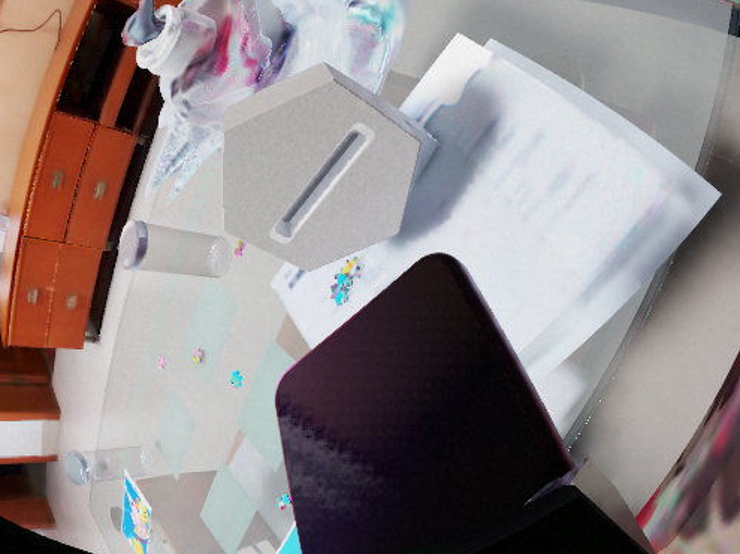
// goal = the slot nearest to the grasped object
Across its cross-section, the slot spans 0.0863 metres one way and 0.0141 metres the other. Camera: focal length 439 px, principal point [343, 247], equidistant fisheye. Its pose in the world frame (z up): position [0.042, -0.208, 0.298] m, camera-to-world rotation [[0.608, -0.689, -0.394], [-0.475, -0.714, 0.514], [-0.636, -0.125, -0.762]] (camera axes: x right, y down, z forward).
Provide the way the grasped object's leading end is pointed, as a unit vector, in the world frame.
[0.02, 0.94, -0.34]
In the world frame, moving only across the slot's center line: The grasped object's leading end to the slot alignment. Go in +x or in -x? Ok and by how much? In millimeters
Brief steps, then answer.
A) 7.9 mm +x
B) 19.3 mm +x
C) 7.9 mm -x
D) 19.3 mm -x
Move right ≈ 0.4 mm, along [0.76, -0.27, -0.60]
Move away from the camera ≈ 30.1 mm, along [-0.65, -0.31, -0.69]
x: 0.4 × 0.76 + 30.1 × -0.65 = -19.3 mm
So: D
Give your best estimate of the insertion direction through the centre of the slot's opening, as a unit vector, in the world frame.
[0.00, 0.91, -0.41]
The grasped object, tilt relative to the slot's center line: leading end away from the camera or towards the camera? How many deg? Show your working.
If it were straight, the grasped object would be seen about 48° from end-on
It's seen about 52° from end-on
Its back end leans 52 - 48 = 4° away from the camera, so its leading end points towards the camera
So: Towards, 4 deg
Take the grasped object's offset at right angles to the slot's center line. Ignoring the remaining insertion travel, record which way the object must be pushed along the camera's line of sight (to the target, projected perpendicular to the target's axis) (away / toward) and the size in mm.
Away, 30.1 mm
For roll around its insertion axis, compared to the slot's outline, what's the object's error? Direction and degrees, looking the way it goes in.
Clockwise 5°
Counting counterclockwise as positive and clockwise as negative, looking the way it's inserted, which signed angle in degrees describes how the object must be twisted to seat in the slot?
5°
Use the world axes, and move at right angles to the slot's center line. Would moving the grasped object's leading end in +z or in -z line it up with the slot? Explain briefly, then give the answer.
Move right ≈ 0.4 mm, along [0.76, -0.27, -0.60]
Move away from the camera ≈ 30.1 mm, along [-0.65, -0.31, -0.69]
z: 0.4 × -0.6 + 30.1 × -0.69 = -21.0 mm
So: -z
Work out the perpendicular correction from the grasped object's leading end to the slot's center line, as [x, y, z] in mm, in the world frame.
[-19.3, -9.4, -21.1]
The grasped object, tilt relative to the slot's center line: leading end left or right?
Left
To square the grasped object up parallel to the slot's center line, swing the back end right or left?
Left
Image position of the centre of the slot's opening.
[319, 186]
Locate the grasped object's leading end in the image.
[354, 321]
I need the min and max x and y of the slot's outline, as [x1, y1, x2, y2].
[272, 127, 371, 239]
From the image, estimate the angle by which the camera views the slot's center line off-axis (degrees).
30 deg
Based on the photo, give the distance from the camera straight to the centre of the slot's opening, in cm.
27.4 cm
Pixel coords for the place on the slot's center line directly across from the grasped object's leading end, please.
[369, 371]
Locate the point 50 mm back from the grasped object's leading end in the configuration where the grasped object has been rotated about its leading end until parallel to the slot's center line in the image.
[391, 459]
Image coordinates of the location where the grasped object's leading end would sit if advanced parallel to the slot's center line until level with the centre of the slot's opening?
[307, 144]
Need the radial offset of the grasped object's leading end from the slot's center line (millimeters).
30.1 mm
